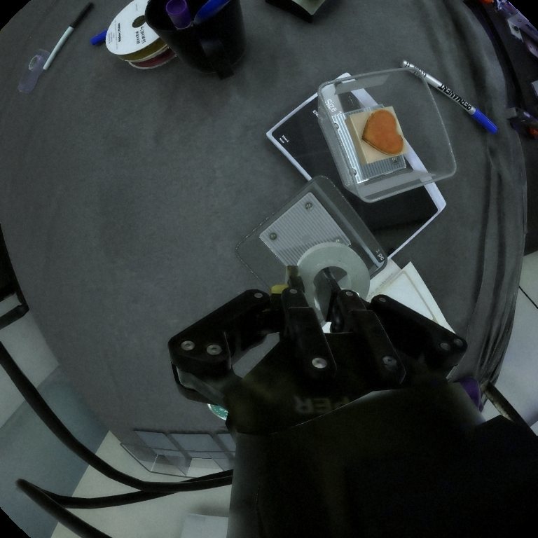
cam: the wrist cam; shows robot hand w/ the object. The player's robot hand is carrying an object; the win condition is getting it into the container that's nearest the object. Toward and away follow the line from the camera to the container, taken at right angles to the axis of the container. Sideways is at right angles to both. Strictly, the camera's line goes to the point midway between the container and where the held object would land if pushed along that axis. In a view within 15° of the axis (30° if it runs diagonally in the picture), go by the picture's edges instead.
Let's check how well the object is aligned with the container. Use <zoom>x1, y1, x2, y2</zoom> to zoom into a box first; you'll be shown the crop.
<zoom>200, 90, 480, 370</zoom>
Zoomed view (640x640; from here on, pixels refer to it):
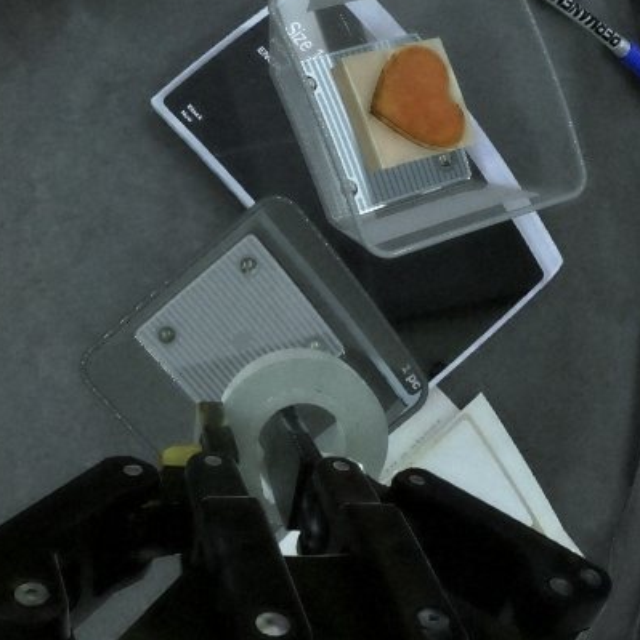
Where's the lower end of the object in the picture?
(296, 428)
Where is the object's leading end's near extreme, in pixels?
(260, 356)
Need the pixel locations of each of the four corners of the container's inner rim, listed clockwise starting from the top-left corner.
(75, 368), (279, 191), (432, 394), (241, 542)
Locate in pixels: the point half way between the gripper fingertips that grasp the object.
(243, 433)
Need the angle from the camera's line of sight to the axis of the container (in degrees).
17
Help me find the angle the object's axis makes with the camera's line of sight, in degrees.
18
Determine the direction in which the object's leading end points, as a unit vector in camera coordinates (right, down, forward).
[0.15, -0.27, 0.95]
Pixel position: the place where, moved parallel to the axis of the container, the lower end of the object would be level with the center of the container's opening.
(286, 408)
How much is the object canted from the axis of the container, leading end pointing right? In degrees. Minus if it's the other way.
4
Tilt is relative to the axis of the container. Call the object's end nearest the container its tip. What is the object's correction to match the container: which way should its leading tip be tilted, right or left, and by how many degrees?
Left, 4 degrees
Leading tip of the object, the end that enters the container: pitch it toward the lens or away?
Toward the lens
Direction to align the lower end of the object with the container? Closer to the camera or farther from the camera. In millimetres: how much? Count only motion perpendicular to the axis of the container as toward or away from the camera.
13.6 mm closer
